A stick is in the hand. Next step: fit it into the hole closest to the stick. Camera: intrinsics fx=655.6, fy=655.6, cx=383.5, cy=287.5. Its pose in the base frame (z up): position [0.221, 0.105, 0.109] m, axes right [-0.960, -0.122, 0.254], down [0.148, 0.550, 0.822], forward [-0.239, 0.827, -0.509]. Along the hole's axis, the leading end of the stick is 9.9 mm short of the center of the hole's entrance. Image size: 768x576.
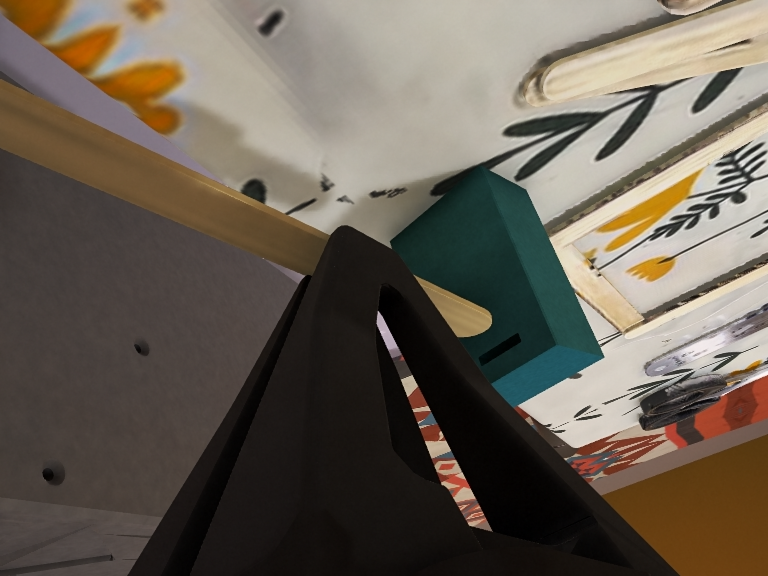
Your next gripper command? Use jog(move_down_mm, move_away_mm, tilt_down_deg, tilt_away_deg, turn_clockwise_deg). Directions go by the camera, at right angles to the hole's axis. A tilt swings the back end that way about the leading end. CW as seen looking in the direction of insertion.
jog(3.7, 1.4, 7, -7, -8)
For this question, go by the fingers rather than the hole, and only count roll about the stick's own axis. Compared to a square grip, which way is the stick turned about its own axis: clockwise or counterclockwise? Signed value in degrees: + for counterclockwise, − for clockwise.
-11
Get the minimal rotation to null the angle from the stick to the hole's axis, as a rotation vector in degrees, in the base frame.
[-6, -8, -1]
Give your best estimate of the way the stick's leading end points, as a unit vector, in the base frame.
[-0.81, 0.56, 0.17]
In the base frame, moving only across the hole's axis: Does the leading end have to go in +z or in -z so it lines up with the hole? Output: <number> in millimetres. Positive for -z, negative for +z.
-2
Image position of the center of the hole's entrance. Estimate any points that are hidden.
(499, 349)
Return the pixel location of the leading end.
(482, 329)
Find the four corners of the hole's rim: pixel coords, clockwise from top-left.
(478, 357), (517, 332), (521, 341), (481, 366)
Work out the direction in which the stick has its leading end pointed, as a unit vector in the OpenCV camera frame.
[0.75, 0.33, 0.57]
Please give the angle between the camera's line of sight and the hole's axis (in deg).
37
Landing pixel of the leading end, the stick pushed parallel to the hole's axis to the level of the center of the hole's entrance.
(507, 336)
